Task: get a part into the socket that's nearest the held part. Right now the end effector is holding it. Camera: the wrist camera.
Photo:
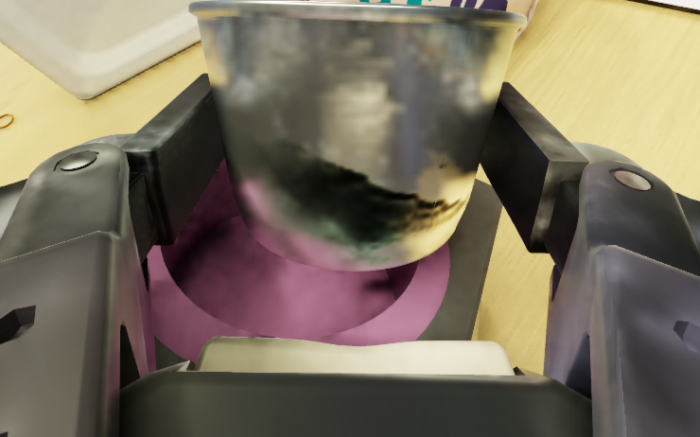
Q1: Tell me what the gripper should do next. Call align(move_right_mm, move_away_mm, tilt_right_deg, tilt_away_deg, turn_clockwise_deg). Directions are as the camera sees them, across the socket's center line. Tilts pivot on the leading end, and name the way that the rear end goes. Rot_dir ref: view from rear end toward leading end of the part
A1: align(-13.7, 3.8, 9, -11, 0)
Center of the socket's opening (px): (300, 207)
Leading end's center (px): (350, 203)
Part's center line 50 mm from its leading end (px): (357, 21)
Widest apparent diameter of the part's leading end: 214 px
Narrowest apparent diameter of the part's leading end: 113 px
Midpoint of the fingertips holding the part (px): (353, 99)
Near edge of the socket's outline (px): (262, 335)
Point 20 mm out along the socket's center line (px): (310, 148)
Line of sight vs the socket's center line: 49 deg
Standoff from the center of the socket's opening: 8 mm
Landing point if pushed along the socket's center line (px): (344, 226)
